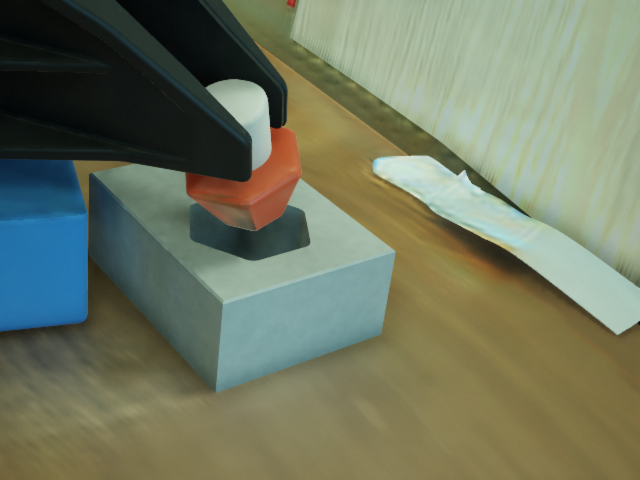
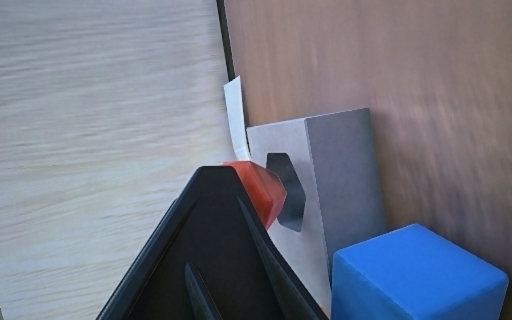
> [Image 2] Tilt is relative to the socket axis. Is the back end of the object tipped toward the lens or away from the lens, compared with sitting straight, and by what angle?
Toward the lens, 20.6°

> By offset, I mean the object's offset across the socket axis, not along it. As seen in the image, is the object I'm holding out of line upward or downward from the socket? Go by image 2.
upward
